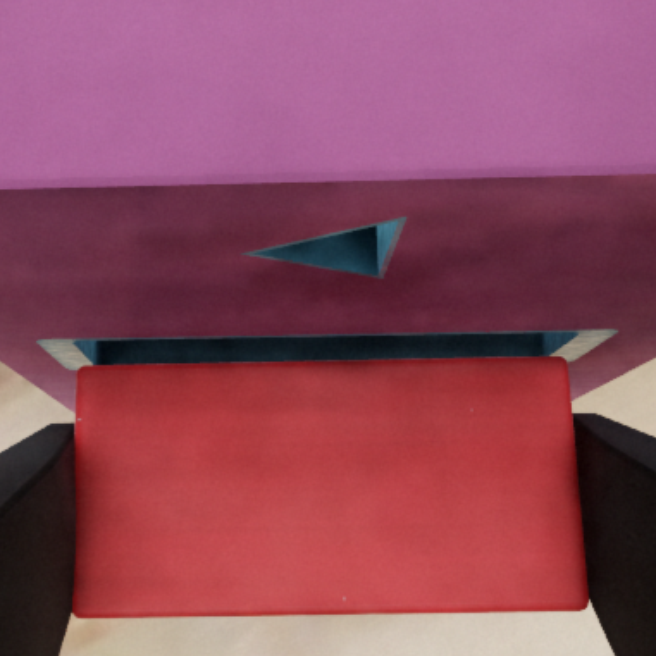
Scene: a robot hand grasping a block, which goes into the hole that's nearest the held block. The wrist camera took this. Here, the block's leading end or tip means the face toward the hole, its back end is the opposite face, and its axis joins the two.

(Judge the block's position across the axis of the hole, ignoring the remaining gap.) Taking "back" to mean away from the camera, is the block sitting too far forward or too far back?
too far back

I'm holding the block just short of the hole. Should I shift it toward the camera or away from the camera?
I should shift it toward the camera.

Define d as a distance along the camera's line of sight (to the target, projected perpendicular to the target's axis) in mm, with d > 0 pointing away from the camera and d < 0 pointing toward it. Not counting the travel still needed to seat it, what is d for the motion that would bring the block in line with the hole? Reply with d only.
-1.9
